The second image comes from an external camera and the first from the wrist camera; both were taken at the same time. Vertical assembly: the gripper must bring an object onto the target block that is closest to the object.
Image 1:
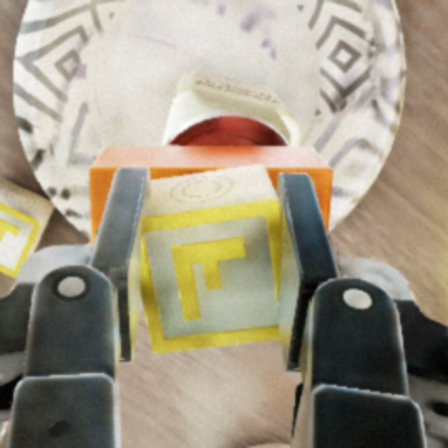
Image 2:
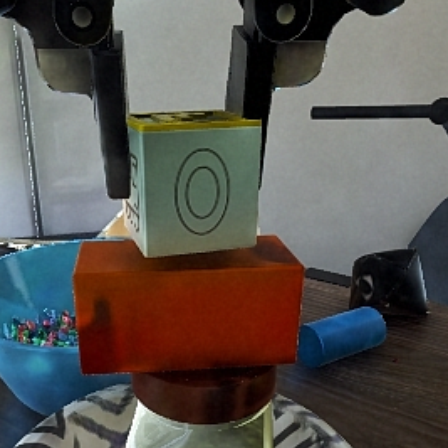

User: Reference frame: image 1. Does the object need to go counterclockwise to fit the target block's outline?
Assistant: No

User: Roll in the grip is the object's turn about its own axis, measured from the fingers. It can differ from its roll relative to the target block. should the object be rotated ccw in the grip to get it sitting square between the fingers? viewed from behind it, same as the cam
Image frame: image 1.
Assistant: no

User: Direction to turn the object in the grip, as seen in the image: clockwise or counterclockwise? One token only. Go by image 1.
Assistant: clockwise
